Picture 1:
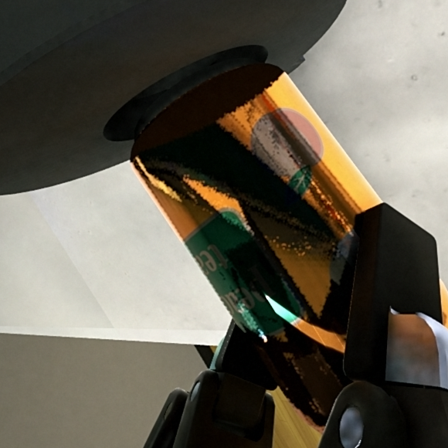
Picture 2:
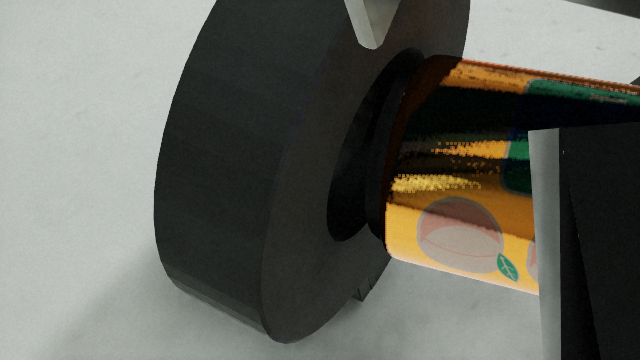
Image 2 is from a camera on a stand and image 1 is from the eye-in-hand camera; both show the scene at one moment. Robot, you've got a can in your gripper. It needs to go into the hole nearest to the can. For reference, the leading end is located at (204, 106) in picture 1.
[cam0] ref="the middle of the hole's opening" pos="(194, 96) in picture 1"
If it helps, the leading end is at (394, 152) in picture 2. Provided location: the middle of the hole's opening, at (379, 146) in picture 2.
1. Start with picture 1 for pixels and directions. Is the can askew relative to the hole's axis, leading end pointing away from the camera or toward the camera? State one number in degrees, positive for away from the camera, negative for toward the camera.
9.9
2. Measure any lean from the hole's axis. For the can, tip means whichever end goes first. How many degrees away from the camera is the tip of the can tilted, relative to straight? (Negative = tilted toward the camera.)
9.9°
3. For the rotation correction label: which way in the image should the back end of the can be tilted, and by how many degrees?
Left, 2.8°
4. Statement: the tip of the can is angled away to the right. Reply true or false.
false
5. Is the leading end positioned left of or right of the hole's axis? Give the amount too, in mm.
Right, 1.1 mm
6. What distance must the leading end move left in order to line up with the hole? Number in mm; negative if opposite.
1.1
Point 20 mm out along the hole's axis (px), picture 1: (226, 146)
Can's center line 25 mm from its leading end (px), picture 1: (246, 165)
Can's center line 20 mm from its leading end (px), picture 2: (463, 166)
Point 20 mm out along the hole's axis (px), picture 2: (444, 173)
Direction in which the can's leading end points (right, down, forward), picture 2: [-0.91, -0.21, 0.35]
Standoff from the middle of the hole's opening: 4.5 mm
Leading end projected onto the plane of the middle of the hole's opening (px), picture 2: (380, 146)
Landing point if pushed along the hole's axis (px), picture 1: (197, 94)
